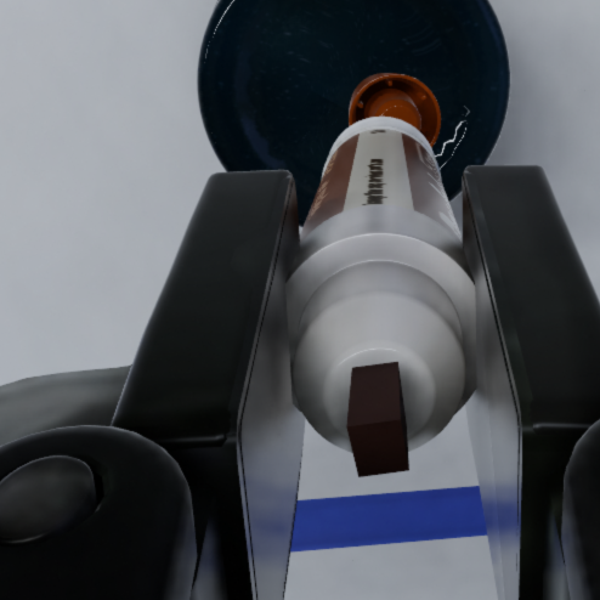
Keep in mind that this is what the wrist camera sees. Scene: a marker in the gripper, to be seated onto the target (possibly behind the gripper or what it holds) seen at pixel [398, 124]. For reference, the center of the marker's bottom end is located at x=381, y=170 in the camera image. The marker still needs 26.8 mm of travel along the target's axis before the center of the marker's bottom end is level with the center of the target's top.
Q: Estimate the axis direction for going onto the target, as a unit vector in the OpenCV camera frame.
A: [-0.15, -0.21, 0.97]
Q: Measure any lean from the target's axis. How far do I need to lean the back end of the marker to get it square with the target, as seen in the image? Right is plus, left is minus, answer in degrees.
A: 5.6°
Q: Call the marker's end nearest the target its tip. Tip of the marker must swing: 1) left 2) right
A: 1
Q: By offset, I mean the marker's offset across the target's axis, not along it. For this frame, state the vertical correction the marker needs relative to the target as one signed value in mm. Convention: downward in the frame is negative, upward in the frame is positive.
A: +4 mm
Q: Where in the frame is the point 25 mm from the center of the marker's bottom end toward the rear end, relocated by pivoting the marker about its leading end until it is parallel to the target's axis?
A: x=399, y=200
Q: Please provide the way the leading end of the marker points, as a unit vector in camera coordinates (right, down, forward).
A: [-0.05, -0.19, 0.98]
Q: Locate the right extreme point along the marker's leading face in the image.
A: x=436, y=170
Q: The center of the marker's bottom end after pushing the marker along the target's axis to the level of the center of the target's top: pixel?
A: x=368, y=147
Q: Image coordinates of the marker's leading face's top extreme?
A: x=381, y=116
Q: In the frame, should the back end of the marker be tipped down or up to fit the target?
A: down
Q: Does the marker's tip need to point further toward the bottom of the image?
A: No
